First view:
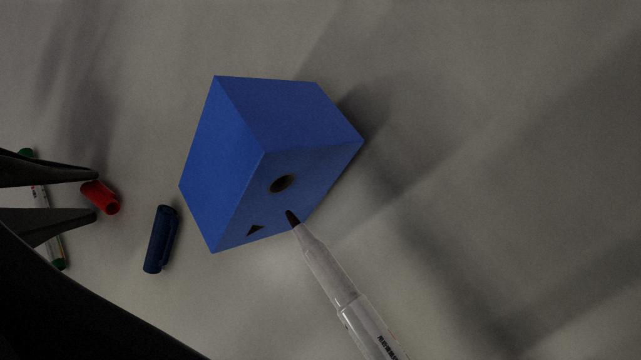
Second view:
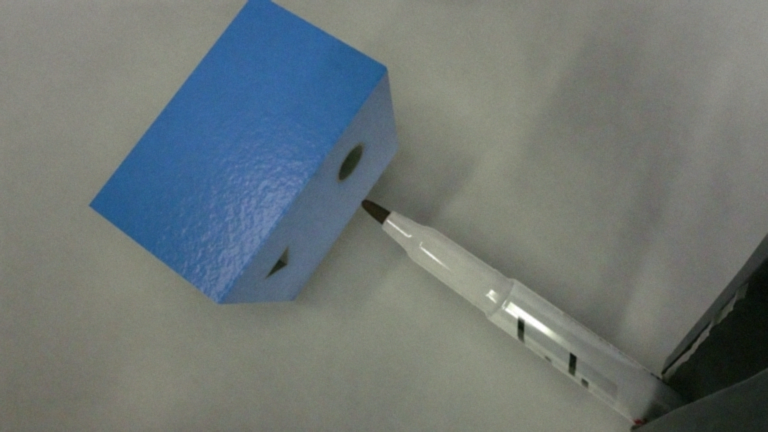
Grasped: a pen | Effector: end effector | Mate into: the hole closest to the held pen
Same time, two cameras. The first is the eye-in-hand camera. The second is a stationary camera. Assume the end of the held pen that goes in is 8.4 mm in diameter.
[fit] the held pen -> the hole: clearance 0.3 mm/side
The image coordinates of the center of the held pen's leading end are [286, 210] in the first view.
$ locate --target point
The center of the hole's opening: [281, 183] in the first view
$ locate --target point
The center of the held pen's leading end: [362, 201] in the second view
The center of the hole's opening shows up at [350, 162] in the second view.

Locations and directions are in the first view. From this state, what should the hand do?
Swing the pen's tail end 4 deg toward the camera, pivoting on its leading end. Shift the pen 3.5 mm right and 4.8 mm toward the camera. Then push it straight in.
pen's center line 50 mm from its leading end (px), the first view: [378, 345]
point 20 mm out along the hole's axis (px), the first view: [313, 232]
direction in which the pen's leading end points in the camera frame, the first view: [-0.57, -0.75, 0.34]
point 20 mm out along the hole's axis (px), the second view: [425, 210]
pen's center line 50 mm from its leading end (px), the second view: [557, 337]
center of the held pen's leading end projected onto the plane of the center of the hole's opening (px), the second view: [336, 184]
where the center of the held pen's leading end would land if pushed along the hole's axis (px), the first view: [276, 194]
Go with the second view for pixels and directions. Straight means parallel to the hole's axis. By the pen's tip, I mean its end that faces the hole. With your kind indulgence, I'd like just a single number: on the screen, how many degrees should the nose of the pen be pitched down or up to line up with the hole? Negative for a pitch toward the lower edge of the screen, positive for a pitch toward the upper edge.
-2°
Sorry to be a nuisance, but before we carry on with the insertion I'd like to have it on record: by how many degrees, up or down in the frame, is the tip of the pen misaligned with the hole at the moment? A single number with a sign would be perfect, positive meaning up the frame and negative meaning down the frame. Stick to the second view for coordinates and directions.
+2°
